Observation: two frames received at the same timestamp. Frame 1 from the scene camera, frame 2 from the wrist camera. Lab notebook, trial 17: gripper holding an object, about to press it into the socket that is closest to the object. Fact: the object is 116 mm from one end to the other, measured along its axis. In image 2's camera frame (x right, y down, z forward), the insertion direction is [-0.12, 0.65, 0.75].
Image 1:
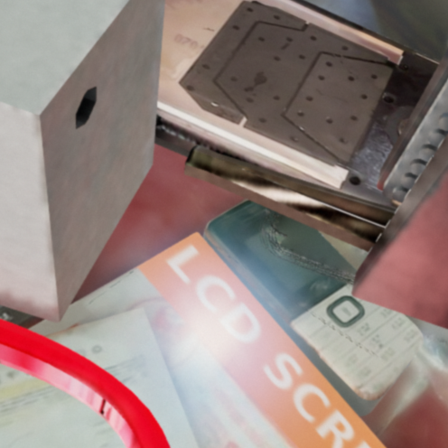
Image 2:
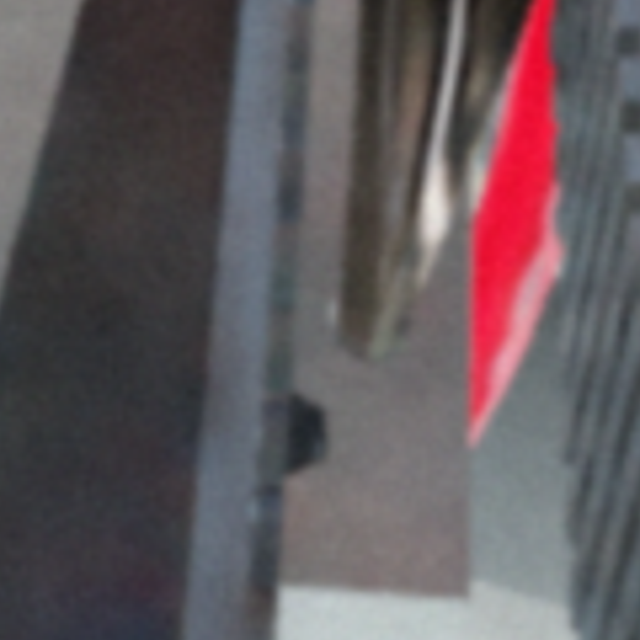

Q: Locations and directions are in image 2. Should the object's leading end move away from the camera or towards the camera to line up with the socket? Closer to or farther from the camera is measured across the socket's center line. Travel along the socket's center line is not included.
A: Away
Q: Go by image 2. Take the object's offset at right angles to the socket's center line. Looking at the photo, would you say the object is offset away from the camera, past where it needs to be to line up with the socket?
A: No
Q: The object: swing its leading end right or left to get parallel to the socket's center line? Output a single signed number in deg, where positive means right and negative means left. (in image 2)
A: -1
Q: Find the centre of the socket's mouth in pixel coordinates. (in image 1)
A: x=86, y=107
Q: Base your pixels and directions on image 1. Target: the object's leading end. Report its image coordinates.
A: x=189, y=158
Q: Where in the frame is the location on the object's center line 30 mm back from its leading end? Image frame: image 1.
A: x=357, y=217
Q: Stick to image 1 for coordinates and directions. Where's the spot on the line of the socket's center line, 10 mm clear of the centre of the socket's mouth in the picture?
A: x=143, y=128
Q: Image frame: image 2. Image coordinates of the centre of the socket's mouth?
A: x=274, y=432
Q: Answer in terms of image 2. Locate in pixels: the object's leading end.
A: x=369, y=328
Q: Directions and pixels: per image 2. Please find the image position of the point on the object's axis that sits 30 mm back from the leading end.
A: x=418, y=56
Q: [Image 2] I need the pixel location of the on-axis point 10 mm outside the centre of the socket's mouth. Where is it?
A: x=285, y=364
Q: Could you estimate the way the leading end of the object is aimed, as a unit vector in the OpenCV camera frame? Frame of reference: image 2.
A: [-0.10, 0.66, 0.75]
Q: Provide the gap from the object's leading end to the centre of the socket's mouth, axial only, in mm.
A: 20 mm
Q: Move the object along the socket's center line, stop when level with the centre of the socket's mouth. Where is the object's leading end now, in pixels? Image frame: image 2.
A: x=339, y=466
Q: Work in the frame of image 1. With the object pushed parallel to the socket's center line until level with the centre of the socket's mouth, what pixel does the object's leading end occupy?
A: x=72, y=116
